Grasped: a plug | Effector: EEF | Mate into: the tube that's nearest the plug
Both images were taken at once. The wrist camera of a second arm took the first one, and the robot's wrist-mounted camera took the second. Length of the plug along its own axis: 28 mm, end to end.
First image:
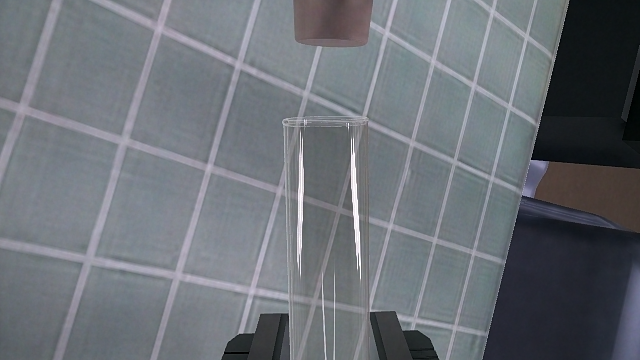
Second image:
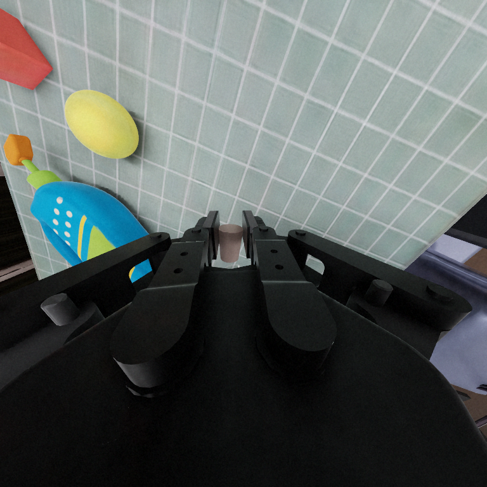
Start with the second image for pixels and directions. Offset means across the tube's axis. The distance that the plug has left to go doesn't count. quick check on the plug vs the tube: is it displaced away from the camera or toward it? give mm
toward the camera, 5.1 mm
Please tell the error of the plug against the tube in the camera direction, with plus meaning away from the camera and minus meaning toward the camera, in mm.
-5.1 mm
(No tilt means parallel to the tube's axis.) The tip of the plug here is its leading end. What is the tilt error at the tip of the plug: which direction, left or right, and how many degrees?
Left, 5°
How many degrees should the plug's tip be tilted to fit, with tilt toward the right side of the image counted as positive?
5°
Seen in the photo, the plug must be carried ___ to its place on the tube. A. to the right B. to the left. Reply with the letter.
A
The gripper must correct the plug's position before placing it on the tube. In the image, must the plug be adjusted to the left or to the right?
To the right
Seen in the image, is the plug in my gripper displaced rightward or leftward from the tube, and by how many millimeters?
Leftward, 3.9 mm
